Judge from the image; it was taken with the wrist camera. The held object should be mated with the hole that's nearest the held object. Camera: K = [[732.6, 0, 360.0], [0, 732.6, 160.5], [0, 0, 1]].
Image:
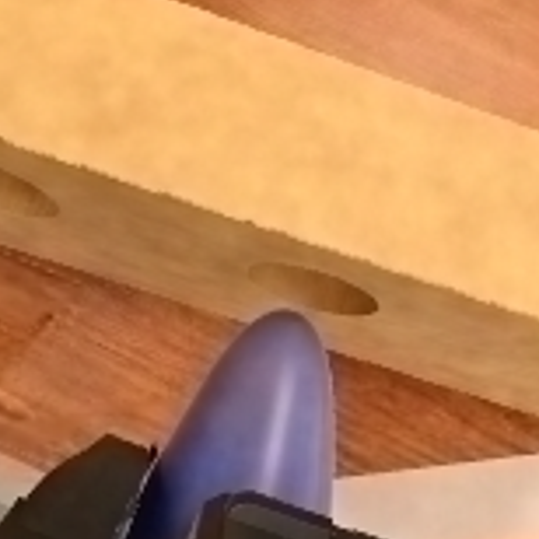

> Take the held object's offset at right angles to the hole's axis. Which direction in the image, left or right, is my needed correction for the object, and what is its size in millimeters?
Right, 2.9 mm
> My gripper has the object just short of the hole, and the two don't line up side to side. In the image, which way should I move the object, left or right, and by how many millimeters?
Right, 2.9 mm
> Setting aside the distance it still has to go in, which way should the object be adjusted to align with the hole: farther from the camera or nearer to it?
Farther
